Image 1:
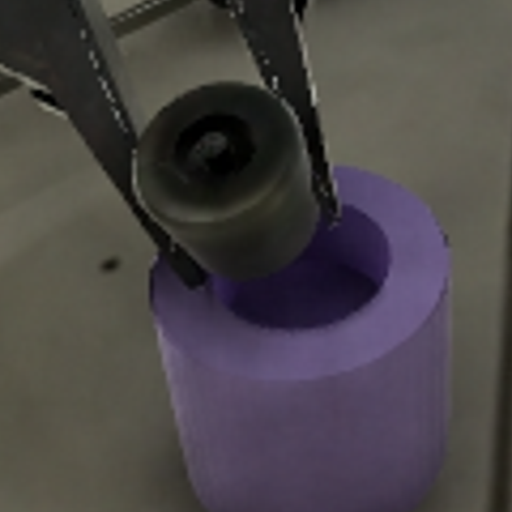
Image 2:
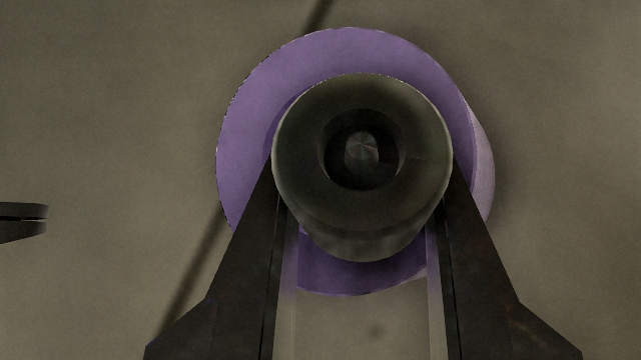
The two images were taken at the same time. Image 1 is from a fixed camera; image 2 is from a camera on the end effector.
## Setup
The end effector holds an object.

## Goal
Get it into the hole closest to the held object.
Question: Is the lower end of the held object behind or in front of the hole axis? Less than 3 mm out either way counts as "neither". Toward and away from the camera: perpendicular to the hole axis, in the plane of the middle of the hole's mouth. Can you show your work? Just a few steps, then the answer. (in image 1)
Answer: Image 1: leading end at (255, 221), hole at (301, 260)
Image 2: leading end at (362, 200), hole at (337, 159)
Let g be the gap along the axis, d the offset away from image 1's camera, and s the offset to the right in image 1
s ≈ -5.3 mm
In image 1 it looks 5.7 mm out along the axis: 0.7 g + 0.71 d + 0.02 s = 5.7
In image 2 it looks 4.1 mm across the axis (down is positive): 0.98 d + 0.18 s = 4.1
Solving: g = 3.1 mm, d = 5.2 mm
Answer: Behind

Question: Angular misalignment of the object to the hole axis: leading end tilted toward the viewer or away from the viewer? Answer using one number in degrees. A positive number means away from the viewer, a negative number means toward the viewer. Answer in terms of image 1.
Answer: +18

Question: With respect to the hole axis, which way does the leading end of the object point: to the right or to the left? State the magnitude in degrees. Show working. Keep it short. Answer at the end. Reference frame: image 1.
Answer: Leading end at (255, 221)
20 mm back along its center line: (210, 143)
If it were straight, that would be at (239, 100)
The difference has a component of 32.1 px to the left
At about 8.63 px/mm, that's 32.1 / 8.63 = 3.7 mm
Its rear end leans asin(3.7 / 20) = 11° that way, so its leading end points to the right
Answer: Right, 11°

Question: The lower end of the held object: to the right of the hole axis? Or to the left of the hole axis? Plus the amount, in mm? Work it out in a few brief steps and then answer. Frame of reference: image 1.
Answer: Leading end at (255, 221), hole at (301, 260)
Gap along the axis ≈ 3.1 mm
Pushed straight in, it lands at (257, 238)
Its miss has a component of 41.1 px to the left
Scale that way ≈ 7.75 px/mm
Offset = 41.1 / 7.75 = 5.3 mm
Answer: Left, 5.3 mm

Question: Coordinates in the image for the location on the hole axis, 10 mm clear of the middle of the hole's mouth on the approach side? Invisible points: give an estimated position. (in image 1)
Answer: (295, 203)

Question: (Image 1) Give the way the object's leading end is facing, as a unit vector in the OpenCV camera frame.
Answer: [0.11, 0.58, 0.80]

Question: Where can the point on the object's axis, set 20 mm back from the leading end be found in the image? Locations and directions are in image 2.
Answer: (361, 144)

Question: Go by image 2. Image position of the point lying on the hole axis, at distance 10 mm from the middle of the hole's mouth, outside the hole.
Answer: (316, 151)

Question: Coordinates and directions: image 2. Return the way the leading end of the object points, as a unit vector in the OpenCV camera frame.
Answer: [0.06, 0.33, 0.94]

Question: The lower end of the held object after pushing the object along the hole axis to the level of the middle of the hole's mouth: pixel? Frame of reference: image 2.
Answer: (367, 201)

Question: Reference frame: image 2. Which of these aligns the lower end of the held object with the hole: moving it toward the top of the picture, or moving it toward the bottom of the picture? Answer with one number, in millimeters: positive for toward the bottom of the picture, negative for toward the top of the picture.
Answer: -4.5
